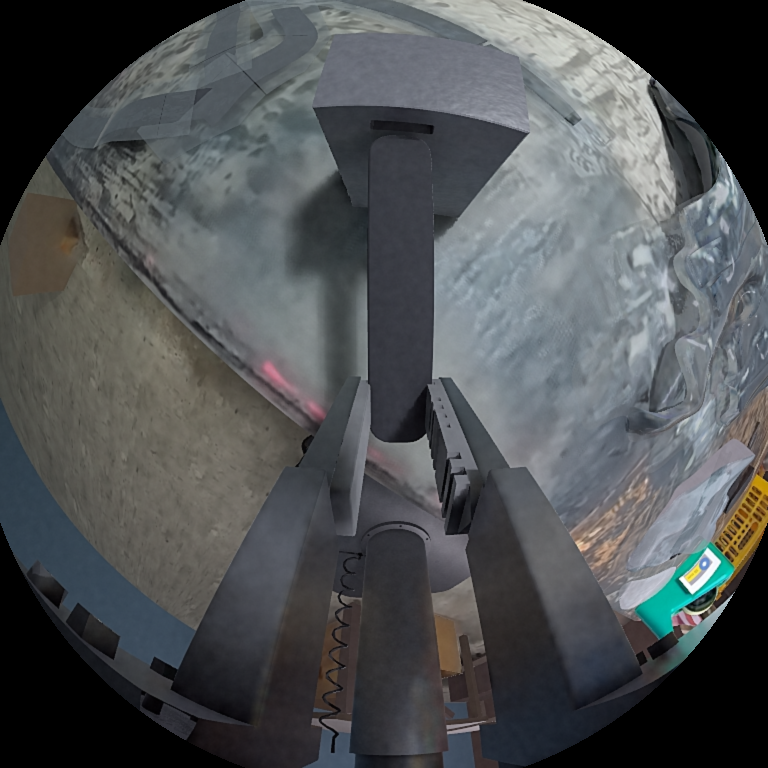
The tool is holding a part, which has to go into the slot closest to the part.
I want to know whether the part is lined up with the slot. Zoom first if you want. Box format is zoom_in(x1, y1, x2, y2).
zoom_in(240, 100, 540, 400)
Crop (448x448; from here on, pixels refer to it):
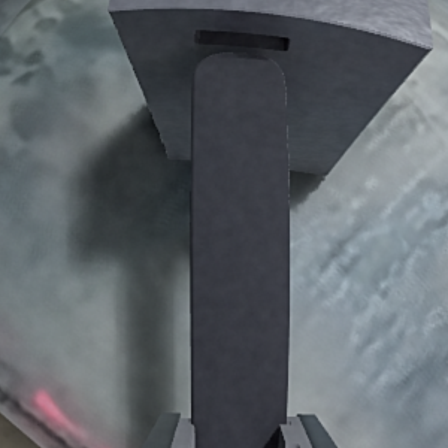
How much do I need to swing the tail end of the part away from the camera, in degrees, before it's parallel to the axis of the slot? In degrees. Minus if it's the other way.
1
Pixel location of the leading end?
[238, 57]
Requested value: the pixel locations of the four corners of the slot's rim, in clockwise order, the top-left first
[192, 29], [291, 38], [287, 51], [194, 43]
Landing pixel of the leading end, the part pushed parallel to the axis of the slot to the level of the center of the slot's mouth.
[239, 44]
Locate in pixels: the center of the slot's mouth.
[241, 39]
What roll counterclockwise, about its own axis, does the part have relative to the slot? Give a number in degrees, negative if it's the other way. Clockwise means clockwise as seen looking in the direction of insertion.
-1
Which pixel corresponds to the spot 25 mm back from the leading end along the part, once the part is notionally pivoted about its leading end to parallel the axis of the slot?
[226, 168]
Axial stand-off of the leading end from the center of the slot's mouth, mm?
3.4 mm
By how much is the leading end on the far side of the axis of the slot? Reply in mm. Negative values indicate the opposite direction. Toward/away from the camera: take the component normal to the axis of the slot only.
1.9
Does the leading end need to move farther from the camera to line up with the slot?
no
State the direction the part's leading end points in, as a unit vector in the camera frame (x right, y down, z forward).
[0.00, -0.97, -0.25]
